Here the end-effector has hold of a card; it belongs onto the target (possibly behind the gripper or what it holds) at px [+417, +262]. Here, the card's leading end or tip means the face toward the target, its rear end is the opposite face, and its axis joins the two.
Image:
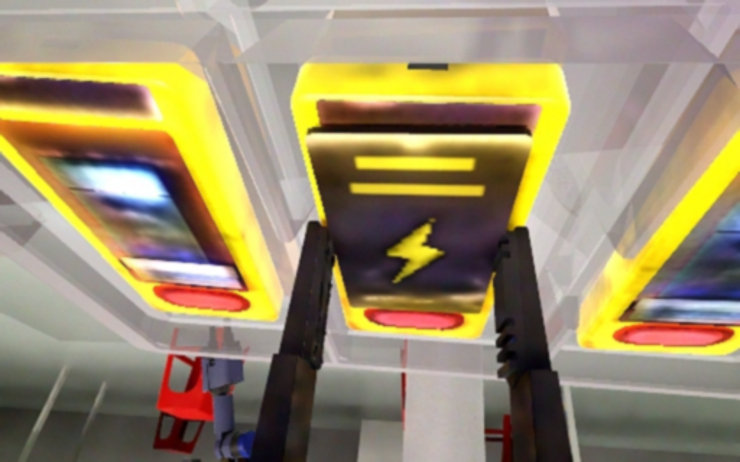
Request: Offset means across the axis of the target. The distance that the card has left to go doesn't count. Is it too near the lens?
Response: Yes
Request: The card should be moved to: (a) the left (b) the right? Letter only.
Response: b
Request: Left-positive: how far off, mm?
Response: 1.0 mm
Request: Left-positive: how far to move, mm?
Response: -1.0 mm
